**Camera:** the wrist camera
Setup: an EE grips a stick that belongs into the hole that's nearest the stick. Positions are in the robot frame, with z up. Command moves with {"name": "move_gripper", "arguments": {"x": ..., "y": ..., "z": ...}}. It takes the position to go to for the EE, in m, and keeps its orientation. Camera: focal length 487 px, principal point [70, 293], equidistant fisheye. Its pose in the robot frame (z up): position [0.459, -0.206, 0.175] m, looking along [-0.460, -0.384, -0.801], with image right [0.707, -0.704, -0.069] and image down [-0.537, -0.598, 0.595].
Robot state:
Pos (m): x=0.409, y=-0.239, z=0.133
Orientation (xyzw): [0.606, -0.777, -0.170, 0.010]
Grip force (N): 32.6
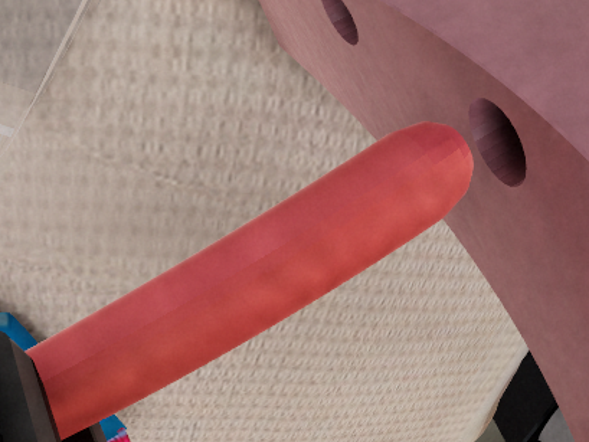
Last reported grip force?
32.6 N
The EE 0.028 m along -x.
{"name": "move_gripper", "arguments": {"x": 0.381, "y": -0.239, "z": 0.133}}
